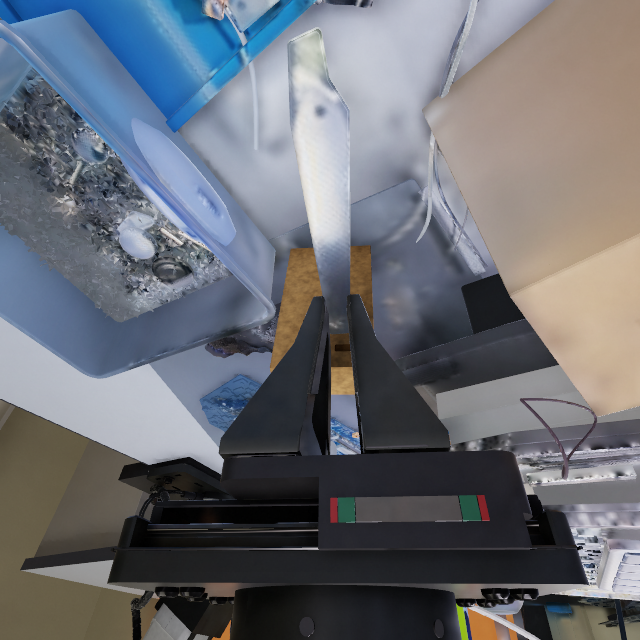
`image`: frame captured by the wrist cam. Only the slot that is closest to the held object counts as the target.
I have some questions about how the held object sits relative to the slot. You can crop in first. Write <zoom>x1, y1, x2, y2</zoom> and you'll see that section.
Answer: <zoom>270, 240, 390, 360</zoom>
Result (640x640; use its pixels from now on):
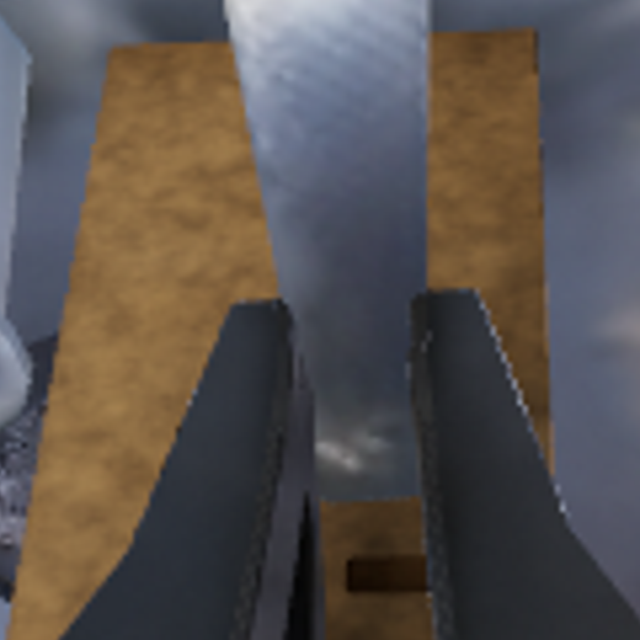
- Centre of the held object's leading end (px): (373, 494)
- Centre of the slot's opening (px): (414, 574)
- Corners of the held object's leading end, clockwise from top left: (318, 487), (428, 481), (429, 500), (319, 506)
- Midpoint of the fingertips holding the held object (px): (361, 348)
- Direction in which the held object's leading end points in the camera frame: [0.09, 0.60, 0.79]
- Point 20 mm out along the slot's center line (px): (402, 426)
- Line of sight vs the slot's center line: 38°
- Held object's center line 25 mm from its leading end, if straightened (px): (354, 282)
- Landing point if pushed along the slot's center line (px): (383, 592)
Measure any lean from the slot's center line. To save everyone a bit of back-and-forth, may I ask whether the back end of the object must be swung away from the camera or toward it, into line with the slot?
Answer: Away
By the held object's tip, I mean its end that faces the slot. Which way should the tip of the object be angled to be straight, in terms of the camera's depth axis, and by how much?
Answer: Toward the camera, 5°
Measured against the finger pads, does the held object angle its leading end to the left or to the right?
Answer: Left
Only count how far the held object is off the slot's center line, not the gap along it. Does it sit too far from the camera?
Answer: No.
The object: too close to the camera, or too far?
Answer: Too close
